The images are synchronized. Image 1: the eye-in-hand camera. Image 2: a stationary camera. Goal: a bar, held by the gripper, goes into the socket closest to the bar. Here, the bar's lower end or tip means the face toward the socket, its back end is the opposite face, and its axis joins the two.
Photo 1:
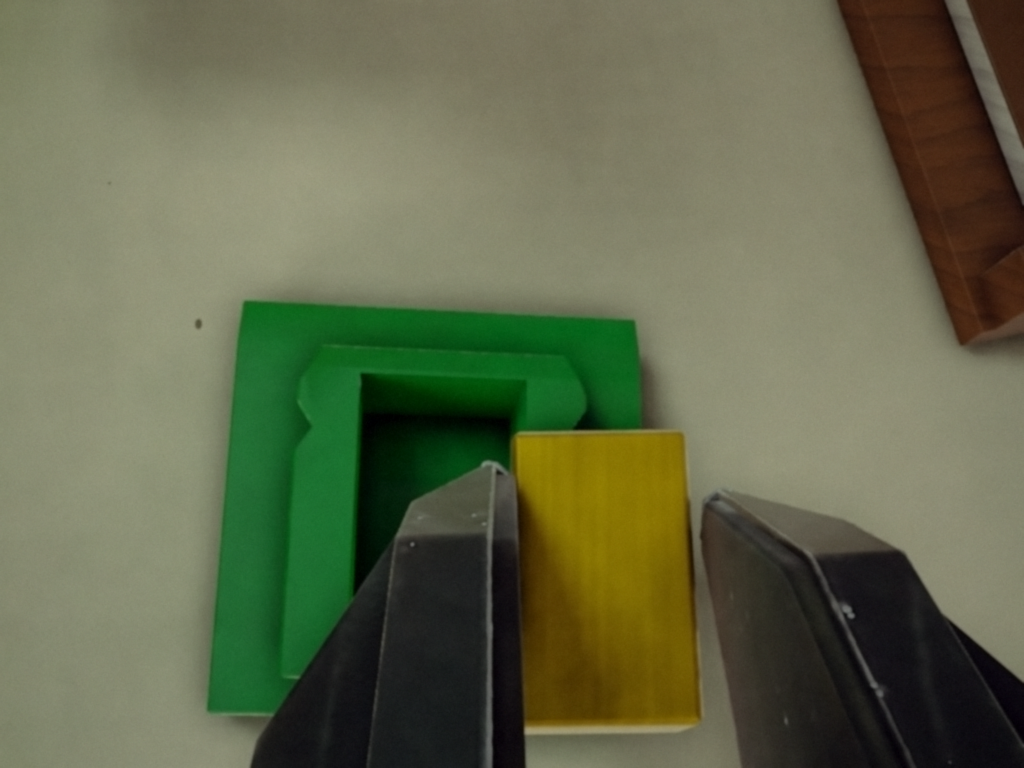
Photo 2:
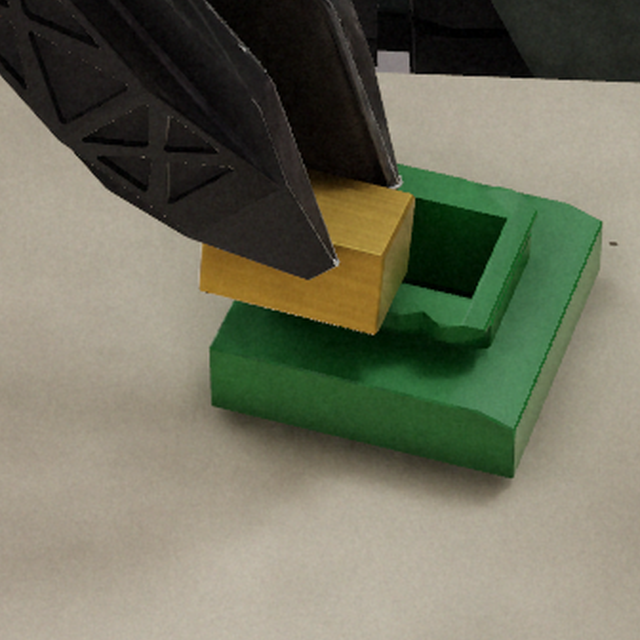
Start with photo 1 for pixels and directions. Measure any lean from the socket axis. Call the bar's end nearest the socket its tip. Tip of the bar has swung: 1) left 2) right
2
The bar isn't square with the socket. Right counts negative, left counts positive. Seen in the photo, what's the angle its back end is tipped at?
7°
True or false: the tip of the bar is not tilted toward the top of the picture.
True
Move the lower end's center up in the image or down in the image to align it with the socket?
up
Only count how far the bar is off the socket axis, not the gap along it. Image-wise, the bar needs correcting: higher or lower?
Higher
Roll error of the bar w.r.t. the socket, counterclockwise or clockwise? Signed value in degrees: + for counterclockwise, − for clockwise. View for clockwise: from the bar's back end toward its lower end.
+1
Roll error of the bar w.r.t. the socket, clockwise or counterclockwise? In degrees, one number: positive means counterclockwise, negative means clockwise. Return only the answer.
+1
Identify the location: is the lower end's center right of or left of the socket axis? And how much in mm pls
15.3 mm right
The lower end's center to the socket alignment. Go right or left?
left
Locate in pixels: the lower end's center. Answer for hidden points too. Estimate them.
(595, 596)
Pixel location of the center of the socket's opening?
(440, 506)
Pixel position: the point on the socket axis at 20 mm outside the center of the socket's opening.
(451, 464)
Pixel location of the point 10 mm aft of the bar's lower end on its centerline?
(601, 579)
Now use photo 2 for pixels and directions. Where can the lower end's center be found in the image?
(302, 283)
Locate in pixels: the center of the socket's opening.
(397, 237)
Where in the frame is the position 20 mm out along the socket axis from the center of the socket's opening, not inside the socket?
(399, 132)
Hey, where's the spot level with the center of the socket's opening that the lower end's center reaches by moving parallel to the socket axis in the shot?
(303, 295)
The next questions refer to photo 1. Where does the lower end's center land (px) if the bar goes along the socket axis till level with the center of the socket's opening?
(591, 598)
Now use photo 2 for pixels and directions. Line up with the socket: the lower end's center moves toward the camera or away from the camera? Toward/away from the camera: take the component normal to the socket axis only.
away
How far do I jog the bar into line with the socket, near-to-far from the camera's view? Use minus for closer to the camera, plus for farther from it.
+11.9 mm
